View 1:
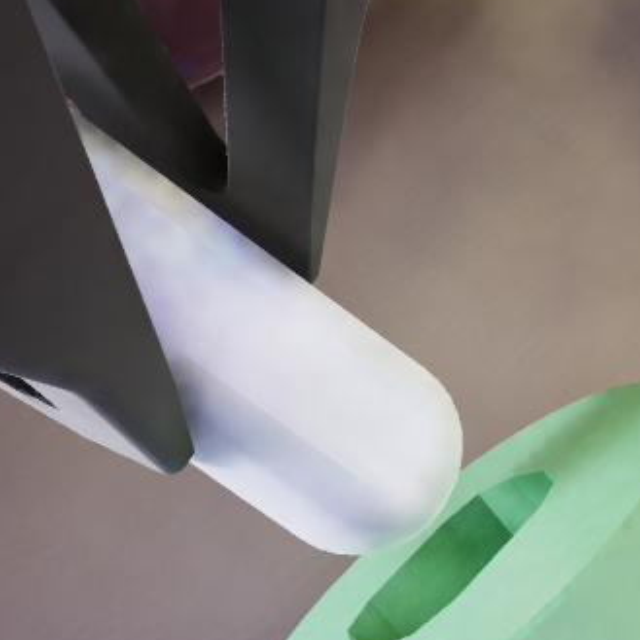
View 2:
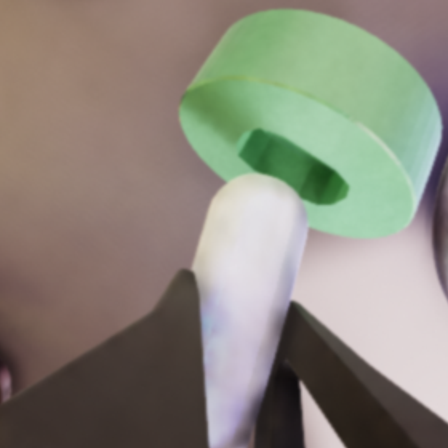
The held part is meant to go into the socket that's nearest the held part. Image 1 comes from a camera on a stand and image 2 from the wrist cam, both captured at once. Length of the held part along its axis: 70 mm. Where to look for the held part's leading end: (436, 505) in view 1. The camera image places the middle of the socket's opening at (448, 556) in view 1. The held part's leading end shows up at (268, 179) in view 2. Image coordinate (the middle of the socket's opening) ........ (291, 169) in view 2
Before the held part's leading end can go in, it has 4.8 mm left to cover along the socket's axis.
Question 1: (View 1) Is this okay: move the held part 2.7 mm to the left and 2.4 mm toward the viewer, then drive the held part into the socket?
No. Tilt the held part's rear end 14 degrees to the right, pivoting on its leading end. Then make that move, and slide it straight in.
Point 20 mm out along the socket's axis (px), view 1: (333, 420)
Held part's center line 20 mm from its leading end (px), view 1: (293, 403)
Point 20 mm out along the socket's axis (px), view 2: (253, 240)
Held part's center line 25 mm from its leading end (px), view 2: (241, 282)
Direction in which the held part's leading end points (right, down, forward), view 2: [0.27, -0.96, 0.10]
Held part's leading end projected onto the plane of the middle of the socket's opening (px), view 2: (277, 163)
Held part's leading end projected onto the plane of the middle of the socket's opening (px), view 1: (463, 536)
